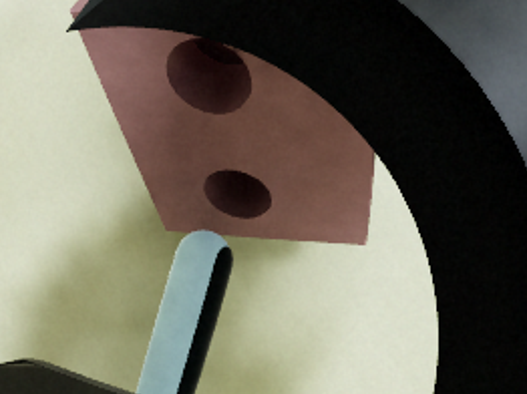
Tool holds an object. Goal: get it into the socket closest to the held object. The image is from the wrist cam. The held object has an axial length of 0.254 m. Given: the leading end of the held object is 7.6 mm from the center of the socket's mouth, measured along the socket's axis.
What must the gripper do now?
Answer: Swing the object's back end 8 degrees to the near side, pivoting on its leading end. Shift the object 3.6 mm right and 7.4 mm to the near side. Then guide it straight in.
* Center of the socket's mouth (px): (237, 195)
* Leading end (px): (211, 234)
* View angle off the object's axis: 65 degrees
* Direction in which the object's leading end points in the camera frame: [0.28, -0.84, 0.46]
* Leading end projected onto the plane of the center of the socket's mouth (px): (218, 209)
